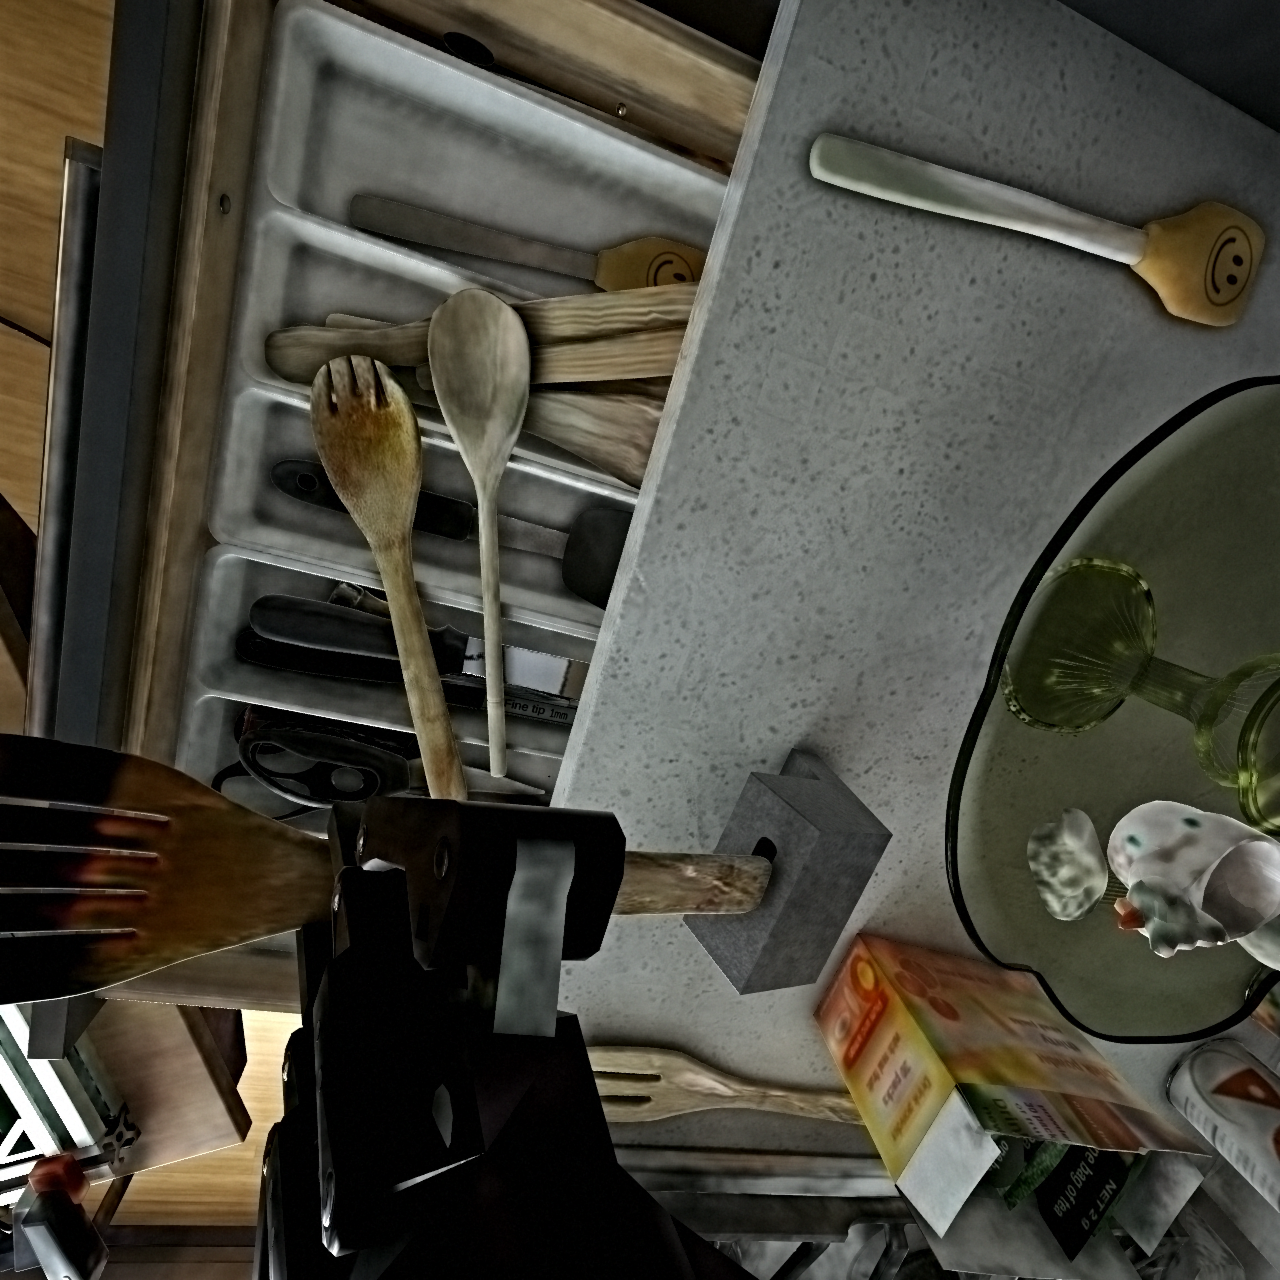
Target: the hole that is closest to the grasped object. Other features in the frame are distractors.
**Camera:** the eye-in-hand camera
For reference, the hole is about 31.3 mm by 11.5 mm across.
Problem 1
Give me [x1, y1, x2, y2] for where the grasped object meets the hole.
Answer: [590, 760, 870, 1040]
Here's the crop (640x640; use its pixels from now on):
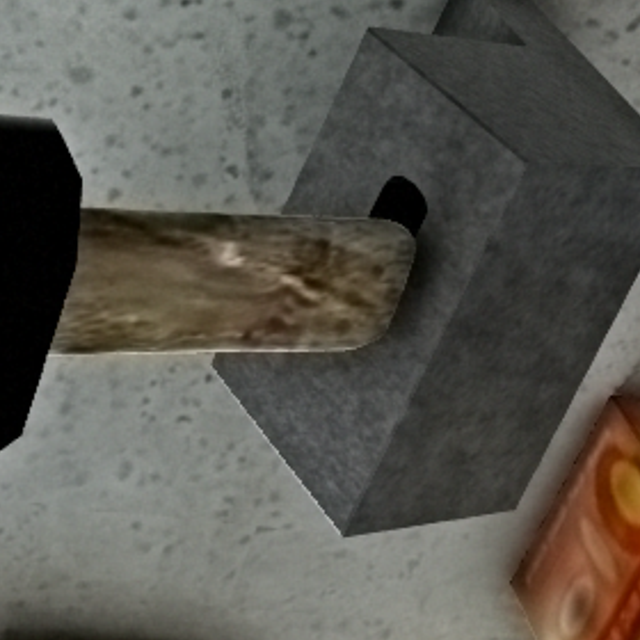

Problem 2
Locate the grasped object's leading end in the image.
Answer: (399, 284)

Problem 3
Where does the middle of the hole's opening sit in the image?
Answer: (379, 251)

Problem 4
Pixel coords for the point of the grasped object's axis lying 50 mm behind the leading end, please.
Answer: (200, 283)

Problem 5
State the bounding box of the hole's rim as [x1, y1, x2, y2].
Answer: [336, 176, 426, 325]

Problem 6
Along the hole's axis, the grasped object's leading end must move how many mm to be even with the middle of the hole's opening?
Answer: 2 mm

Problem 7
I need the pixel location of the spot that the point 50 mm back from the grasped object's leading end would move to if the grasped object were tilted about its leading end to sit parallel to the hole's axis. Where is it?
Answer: (199, 288)

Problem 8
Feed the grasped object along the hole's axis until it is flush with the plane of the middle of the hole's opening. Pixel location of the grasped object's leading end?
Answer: (406, 284)

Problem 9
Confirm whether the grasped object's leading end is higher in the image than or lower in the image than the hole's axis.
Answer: lower

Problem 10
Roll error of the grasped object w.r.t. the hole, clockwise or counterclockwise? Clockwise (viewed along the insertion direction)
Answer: counterclockwise

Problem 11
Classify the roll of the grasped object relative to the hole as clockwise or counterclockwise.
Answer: counterclockwise

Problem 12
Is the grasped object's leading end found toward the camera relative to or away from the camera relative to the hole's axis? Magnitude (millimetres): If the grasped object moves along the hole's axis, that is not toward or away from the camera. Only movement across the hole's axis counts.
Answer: toward, 6 mm

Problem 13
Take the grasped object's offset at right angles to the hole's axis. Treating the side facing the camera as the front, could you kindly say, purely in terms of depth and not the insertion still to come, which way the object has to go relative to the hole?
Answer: Toward the back

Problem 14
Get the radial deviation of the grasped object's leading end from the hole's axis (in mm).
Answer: 9 mm
